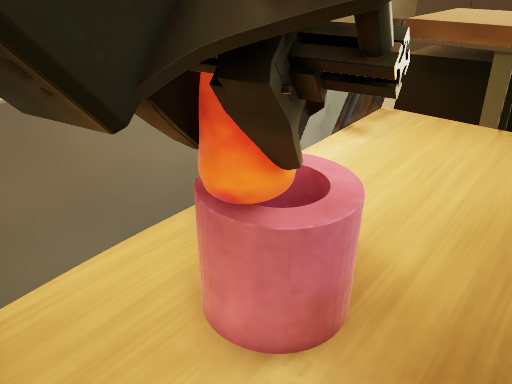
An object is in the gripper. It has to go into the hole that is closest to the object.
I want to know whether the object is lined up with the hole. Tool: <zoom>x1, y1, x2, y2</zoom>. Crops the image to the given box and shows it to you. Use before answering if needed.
<zoom>120, 0, 370, 250</zoom>
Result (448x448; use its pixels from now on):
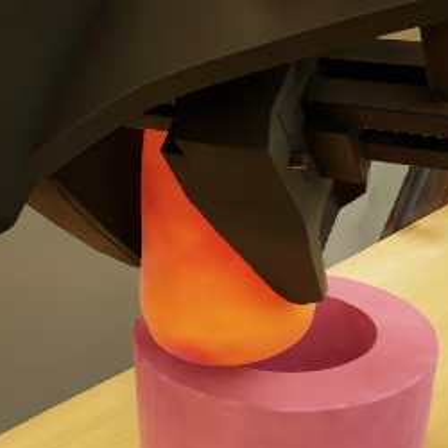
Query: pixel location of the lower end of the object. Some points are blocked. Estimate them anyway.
(231, 319)
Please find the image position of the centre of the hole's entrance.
(284, 326)
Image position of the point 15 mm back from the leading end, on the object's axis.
(225, 251)
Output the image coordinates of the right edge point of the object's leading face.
(313, 316)
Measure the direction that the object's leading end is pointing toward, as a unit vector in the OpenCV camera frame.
[0.06, 0.79, 0.60]
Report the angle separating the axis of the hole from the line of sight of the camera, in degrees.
64 degrees
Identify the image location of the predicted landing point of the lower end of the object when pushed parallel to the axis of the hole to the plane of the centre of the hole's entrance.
(231, 331)
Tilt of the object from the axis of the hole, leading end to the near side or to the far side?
Far side
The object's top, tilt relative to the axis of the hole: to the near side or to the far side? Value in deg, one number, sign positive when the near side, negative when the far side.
10
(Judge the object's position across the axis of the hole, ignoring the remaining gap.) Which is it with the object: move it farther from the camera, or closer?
Move it farther from the camera, 2.3 mm.
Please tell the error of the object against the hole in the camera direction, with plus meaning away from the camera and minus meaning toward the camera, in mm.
-2.3 mm
